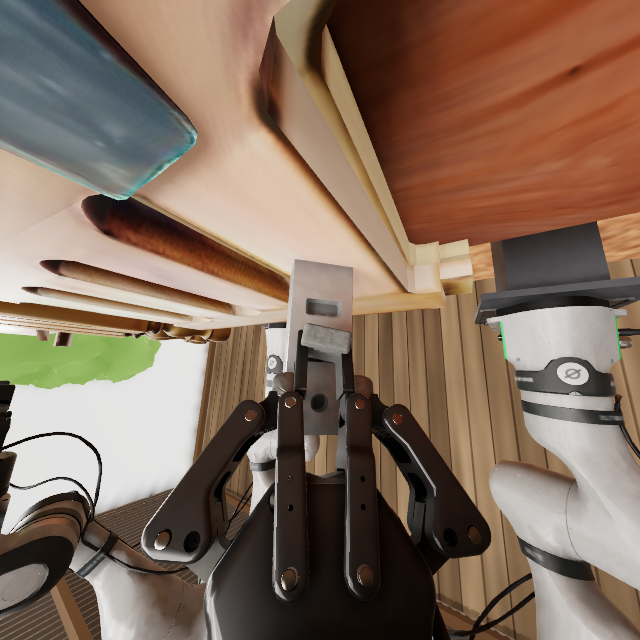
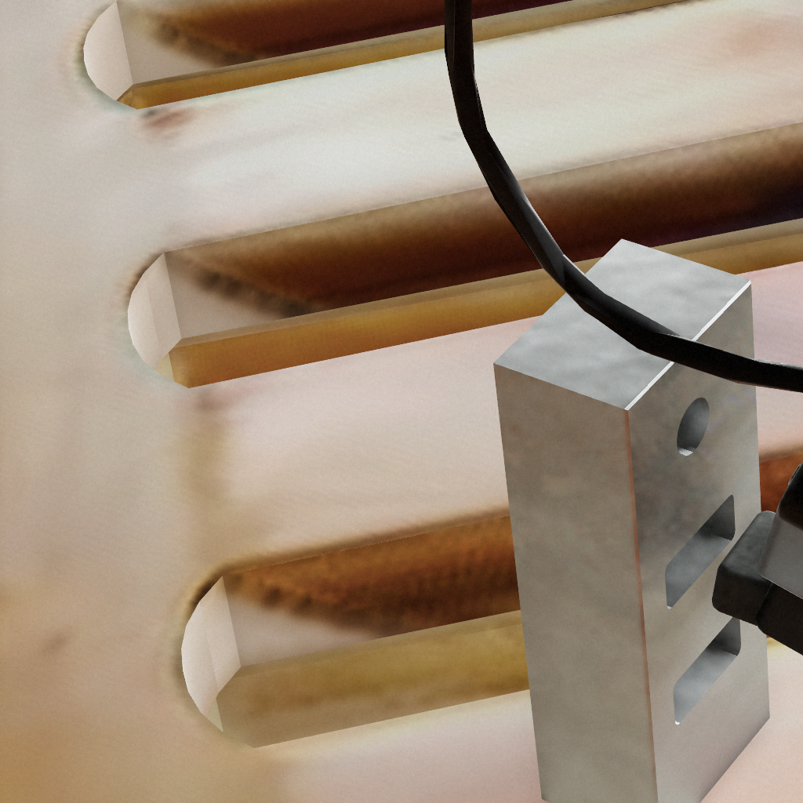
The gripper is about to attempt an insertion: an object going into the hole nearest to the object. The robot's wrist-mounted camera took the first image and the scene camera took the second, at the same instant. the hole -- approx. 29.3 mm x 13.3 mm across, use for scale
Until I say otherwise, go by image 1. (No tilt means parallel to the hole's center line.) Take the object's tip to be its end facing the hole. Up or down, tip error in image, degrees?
Down 8°
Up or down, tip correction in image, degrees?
Up 8°
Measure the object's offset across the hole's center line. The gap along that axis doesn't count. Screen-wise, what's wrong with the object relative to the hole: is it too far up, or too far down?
It's too far up on the screen.
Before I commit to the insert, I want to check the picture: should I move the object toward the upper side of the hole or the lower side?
Move it toward the lower side in the picture.
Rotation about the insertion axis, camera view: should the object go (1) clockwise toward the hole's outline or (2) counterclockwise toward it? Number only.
2
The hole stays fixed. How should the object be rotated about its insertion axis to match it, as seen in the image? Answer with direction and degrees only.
counterclockwise 10 degrees
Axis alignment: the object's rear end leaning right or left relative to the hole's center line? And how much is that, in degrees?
left, 7°
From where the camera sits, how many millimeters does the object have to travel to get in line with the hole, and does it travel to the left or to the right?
2.6 mm, to the right
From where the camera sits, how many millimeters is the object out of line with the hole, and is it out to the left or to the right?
2.6 mm, to the left
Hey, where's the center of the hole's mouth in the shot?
(321, 353)
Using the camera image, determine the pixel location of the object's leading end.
(320, 351)
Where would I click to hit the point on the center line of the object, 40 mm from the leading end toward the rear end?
(327, 337)
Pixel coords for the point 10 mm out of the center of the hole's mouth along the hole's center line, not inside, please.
(325, 352)
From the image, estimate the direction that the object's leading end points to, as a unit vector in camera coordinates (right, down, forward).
[-0.09, 0.34, 0.94]
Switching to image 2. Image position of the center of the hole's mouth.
(700, 551)
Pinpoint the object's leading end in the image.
(734, 556)
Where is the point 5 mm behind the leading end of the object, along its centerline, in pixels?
(755, 564)
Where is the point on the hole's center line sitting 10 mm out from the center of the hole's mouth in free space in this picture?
(739, 566)
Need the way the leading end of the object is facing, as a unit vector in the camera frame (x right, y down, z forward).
[-0.88, -0.33, 0.33]
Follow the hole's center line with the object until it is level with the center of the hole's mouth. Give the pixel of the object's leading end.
(707, 546)
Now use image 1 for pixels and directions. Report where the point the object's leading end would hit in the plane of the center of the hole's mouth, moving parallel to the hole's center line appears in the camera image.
(318, 352)
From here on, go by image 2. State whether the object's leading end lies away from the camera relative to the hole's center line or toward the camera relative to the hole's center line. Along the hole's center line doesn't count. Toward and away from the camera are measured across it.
away
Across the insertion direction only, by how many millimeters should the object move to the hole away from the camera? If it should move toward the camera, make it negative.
-2.3 mm
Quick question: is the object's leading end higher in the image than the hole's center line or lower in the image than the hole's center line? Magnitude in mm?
higher, 1.5 mm
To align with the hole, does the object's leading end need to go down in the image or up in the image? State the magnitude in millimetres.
down, 1.5 mm
